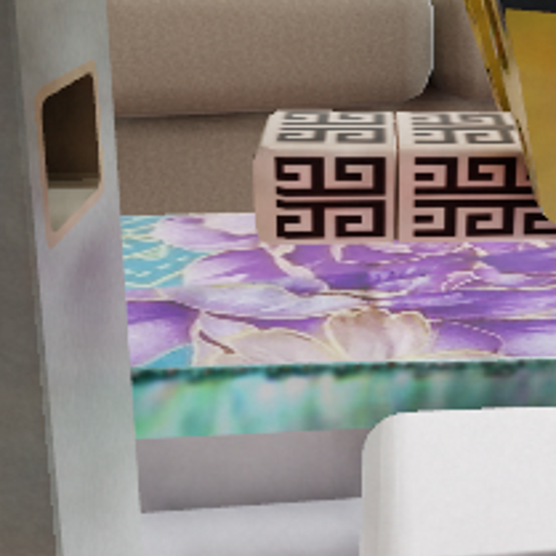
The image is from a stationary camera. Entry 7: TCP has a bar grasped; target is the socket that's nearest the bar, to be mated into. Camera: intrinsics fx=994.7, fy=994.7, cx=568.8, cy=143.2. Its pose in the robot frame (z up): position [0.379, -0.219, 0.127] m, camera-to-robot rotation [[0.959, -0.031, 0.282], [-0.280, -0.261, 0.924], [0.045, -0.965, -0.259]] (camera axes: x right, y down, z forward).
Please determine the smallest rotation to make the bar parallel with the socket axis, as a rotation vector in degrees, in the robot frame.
[0, 0, 0]
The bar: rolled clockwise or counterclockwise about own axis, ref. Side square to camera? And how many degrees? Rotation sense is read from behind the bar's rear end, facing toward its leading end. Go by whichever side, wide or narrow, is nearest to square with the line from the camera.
18° counterclockwise
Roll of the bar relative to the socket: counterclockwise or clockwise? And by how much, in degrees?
3° counterclockwise
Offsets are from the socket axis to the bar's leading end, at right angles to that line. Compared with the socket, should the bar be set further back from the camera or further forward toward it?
Further forward
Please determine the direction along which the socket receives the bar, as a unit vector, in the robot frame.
[-1.00, 0.10, 0.00]
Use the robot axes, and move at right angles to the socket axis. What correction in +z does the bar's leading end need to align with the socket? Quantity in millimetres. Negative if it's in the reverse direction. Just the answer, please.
+3.8
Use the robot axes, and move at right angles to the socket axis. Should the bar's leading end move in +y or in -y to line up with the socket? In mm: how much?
0.7 mm -y
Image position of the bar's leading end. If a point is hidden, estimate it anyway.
(261, 174)
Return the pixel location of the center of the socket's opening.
(73, 147)
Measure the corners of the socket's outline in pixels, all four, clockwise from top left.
(40, 101), (92, 69), (101, 185), (51, 237)
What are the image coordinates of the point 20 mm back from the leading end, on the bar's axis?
(422, 173)
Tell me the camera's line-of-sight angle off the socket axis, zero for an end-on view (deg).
75
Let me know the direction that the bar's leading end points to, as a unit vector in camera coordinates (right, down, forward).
[-0.98, 0.00, -0.19]
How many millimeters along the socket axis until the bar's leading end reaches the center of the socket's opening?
21.3 mm
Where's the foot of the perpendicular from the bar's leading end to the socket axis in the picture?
(259, 146)
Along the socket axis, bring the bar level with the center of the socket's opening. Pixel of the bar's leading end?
(77, 176)
